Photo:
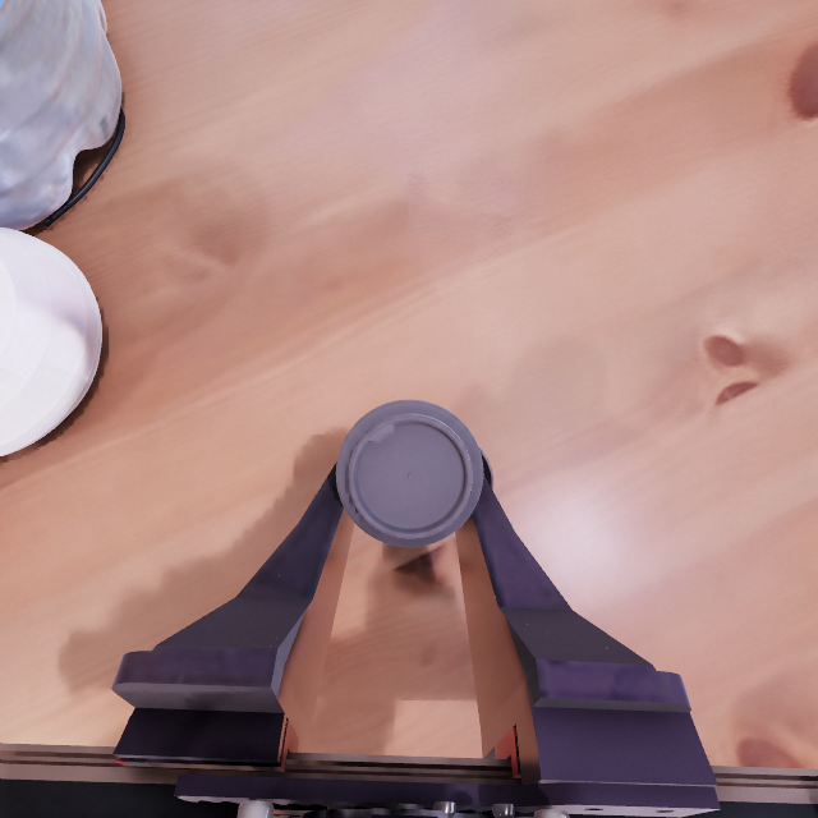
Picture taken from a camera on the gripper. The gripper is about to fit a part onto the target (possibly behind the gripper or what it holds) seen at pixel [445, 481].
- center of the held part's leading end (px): (409, 472)
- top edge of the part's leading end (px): (410, 399)
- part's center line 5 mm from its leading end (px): (410, 475)
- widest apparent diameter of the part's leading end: 146 px
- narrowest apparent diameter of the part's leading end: 144 px
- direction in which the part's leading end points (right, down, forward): [-0.03, -0.03, 1.00]
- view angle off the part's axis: 9°
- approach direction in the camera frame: [0.00, 0.20, 0.98]

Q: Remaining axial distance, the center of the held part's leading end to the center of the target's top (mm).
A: Hard to tell from nearly end-on: roughly 25 to 43 mm. A look from the side would settle it.
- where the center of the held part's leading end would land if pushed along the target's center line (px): (409, 481)
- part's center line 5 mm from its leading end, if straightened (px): (409, 470)

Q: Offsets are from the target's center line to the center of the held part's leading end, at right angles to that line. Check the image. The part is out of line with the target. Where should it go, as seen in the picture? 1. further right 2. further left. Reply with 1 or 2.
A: 1

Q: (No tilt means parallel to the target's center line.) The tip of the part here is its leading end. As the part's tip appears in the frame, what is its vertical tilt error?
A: Tip tilted up

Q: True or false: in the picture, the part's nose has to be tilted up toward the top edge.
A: False

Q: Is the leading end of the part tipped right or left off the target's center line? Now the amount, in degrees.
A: 1° left

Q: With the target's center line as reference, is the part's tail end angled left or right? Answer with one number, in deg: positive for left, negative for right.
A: -1
